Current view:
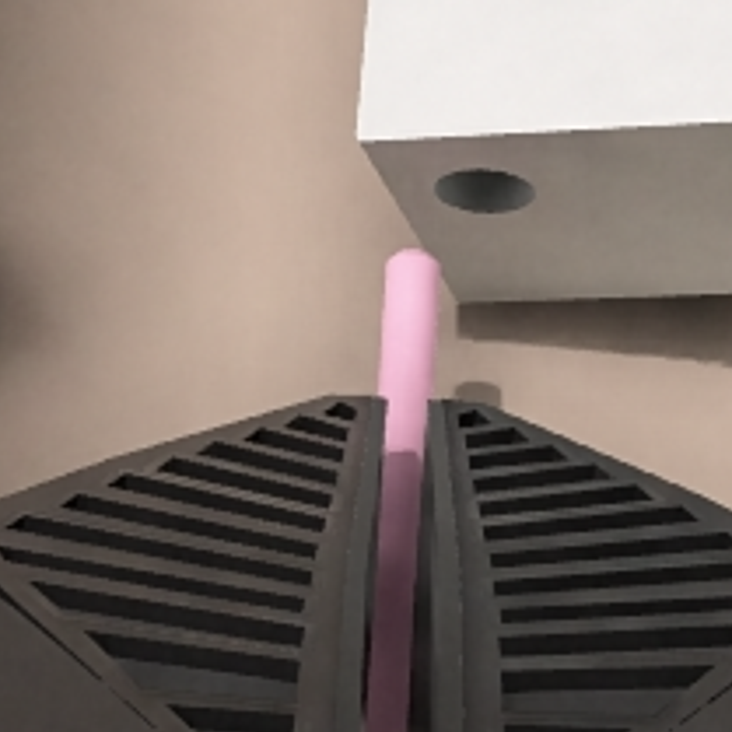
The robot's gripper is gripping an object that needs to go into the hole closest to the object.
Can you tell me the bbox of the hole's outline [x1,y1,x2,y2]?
[433, 169, 535, 213]

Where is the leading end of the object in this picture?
[414, 256]

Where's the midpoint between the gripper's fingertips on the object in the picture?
[395, 580]

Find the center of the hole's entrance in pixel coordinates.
[484, 191]

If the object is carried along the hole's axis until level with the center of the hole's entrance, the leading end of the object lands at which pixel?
[418, 198]

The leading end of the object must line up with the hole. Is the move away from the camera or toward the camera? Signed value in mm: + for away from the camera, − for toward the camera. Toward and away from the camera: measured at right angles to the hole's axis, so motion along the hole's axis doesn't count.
-2.3

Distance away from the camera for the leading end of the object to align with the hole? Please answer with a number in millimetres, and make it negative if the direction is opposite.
-2.3

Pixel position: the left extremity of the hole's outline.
[433, 188]

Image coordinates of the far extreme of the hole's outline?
[482, 213]

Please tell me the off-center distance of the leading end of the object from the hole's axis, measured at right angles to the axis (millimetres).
5.8 mm
